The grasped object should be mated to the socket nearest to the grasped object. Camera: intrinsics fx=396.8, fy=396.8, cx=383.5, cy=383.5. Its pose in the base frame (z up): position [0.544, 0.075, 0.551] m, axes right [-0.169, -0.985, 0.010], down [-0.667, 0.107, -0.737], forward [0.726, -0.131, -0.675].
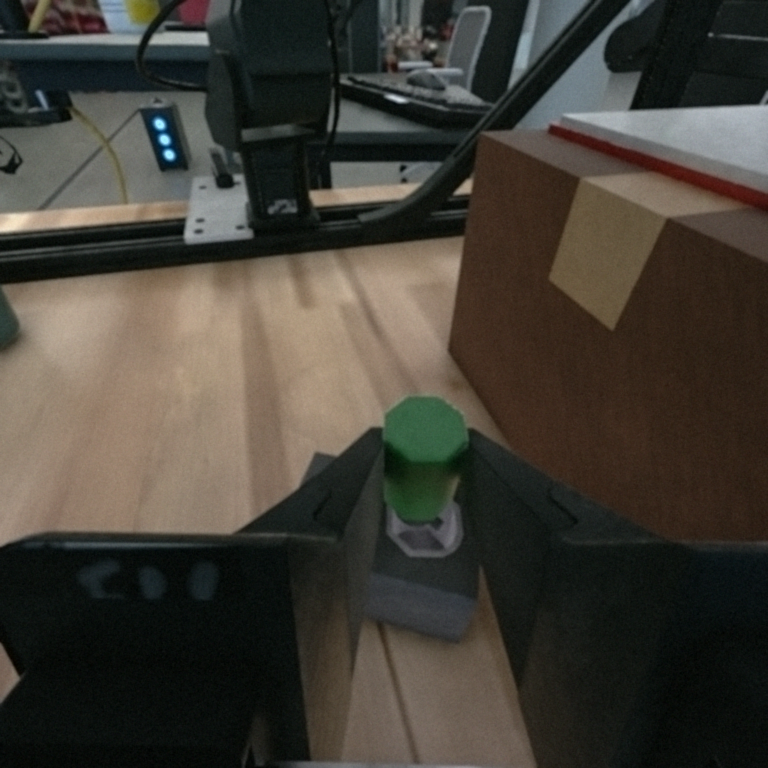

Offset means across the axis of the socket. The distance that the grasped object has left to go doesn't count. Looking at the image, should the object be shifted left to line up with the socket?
No
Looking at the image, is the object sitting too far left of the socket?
Yes
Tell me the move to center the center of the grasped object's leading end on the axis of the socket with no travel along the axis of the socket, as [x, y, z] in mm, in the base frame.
[-2.6, -2.7, 0.0]
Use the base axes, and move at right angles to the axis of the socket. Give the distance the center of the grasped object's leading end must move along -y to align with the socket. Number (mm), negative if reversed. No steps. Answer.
2.7
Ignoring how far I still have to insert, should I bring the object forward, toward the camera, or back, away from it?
I should bring it forward.
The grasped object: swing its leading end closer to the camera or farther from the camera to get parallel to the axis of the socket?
Closer
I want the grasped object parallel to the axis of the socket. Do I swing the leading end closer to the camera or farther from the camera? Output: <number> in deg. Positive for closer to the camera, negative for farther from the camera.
6.0
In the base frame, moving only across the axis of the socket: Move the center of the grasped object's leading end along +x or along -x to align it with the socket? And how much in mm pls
-x, 2.6 mm
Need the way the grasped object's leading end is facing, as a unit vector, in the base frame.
[0.10, -0.03, -0.99]
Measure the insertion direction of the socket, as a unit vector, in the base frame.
[0.00, 0.00, -1.00]
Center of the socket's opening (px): [424, 519]
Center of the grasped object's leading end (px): [414, 508]
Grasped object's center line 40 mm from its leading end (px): [423, 441]
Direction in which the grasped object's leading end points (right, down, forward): [0.00, 0.66, 0.75]
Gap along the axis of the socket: 3.3 mm
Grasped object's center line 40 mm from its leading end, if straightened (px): [424, 428]
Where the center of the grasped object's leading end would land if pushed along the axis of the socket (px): [414, 513]
